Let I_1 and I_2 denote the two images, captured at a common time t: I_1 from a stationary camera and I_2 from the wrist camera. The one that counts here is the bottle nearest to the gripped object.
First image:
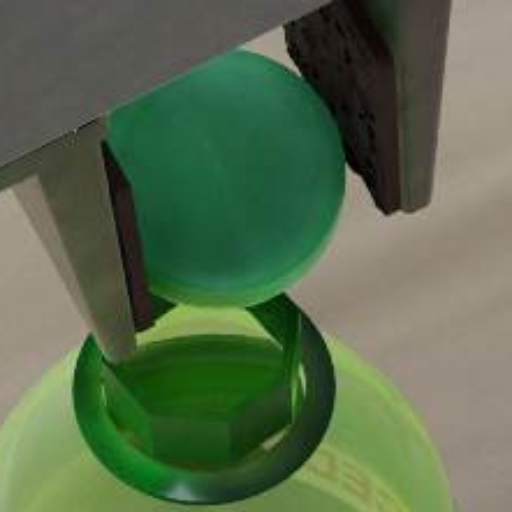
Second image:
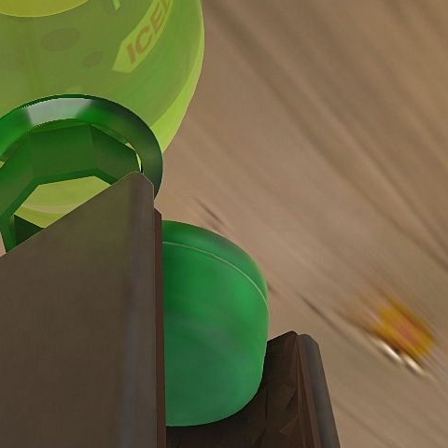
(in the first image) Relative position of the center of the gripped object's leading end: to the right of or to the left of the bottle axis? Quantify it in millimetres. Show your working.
Leading end at (216, 191), bottle at (201, 334)
Gap along the axis ≈ 14.6 mm
Pushed straight on, it lands at (219, 250)
Its miss has a component of 22.5 px to the right
Scale that way ≈ 8.27 px/mm
Offset = 22.5 / 8.27 = 2.7 mm
Final answer: 2.7 mm right
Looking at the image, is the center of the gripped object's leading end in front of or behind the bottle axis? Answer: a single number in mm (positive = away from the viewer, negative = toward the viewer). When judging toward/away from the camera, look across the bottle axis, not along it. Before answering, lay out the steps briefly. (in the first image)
The first image: leading end at (216, 191), bottle at (201, 334)
The second image: leading end at (167, 287), bottle at (76, 230)
Let g be the gap along the axis, d the offset away from the first image's camera, and s the offset to the right in the first image
s ≈ 2.7 mm
In the first image it looks 17.1 mm out along the axis: 0.47 g + 0.88 d = 17.1
In the second image it looks 10.0 mm out along the axis: 0.66 g - 0.14 d + 0.73 s = 10.0
Solving: g = 14.6 mm, d = 11.6 mm
Final answer: 11.6
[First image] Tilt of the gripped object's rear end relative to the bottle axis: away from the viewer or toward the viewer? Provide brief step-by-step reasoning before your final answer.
If it were straight, the gripped object would be seen about 30° from end-on
It's seen about 11° from end-on
Its rear end leans 30 - 11 = 19° toward the viewer, so its leading end points away from the viewer
Final answer: Toward
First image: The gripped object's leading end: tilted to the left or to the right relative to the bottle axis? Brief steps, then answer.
Leading end at (216, 191)
10 mm back along its center line: (219, 175)
If it were straight, that would be at (214, 149)
The difference has a component of 3.4 px to the right
At about 8.52 px/mm, that's 3.4 / 8.52 = 0.4 mm
Its rear end leans asin(0.4 / 10) = 2° that way, so its leading end points to the left
Final answer: Left
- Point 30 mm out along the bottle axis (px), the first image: (194, 212)
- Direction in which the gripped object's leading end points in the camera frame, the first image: [-0.03, 0.16, 0.99]
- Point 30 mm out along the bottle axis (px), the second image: (98, 380)
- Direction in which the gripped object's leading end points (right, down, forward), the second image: [0.17, -0.76, 0.63]
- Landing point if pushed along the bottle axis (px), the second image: (151, 221)
